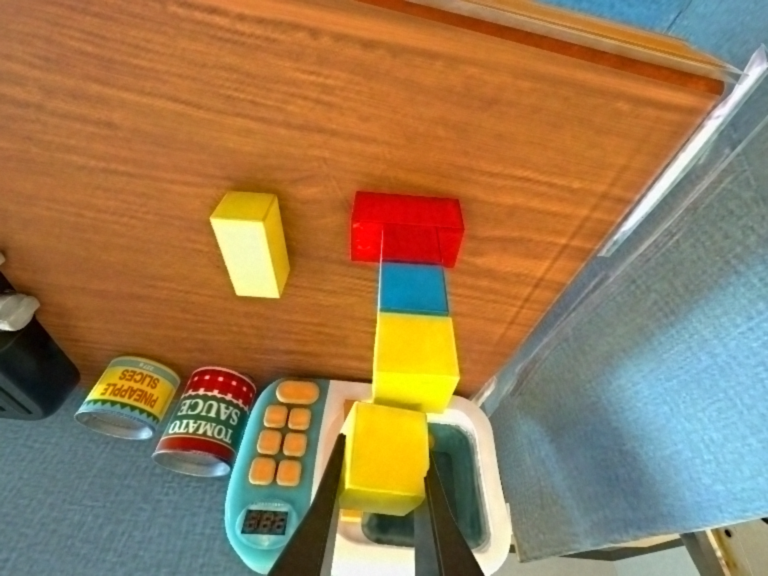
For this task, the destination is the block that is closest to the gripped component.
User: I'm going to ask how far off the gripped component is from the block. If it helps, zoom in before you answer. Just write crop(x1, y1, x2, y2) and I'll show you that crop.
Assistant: crop(300, 300, 550, 550)
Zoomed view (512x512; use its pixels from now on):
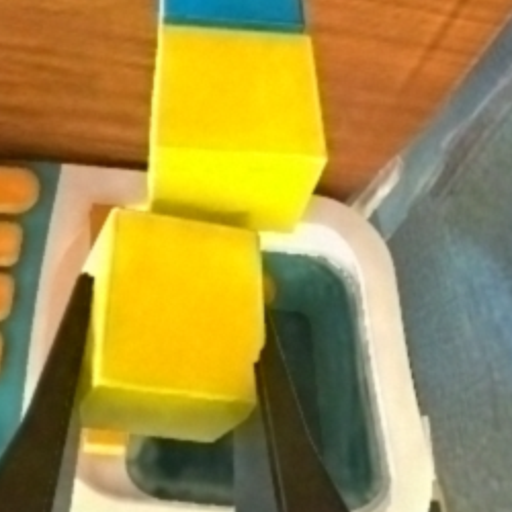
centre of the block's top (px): (229, 195)
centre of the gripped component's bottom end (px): (167, 249)
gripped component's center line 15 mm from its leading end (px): (163, 328)
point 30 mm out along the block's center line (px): (233, 372)
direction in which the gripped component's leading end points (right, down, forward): [0.04, -0.71, 0.70]
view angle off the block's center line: 62°
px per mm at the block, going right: 5.4
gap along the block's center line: 3.3 mm
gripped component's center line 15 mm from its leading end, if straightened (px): (164, 328)
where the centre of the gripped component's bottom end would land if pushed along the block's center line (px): (168, 233)
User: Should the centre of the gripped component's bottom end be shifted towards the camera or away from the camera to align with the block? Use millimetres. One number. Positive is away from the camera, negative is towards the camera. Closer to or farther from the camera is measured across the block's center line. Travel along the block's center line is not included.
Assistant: -16.1
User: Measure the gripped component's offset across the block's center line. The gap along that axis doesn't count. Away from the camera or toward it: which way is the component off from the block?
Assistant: away
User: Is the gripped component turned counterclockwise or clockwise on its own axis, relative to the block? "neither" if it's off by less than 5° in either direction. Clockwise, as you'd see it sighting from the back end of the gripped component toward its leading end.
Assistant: clockwise
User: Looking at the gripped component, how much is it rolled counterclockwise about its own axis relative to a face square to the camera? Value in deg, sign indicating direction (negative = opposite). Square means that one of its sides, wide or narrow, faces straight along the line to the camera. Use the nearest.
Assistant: -15
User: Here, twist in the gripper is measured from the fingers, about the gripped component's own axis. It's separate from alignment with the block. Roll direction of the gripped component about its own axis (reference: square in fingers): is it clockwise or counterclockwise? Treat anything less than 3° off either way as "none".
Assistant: clockwise
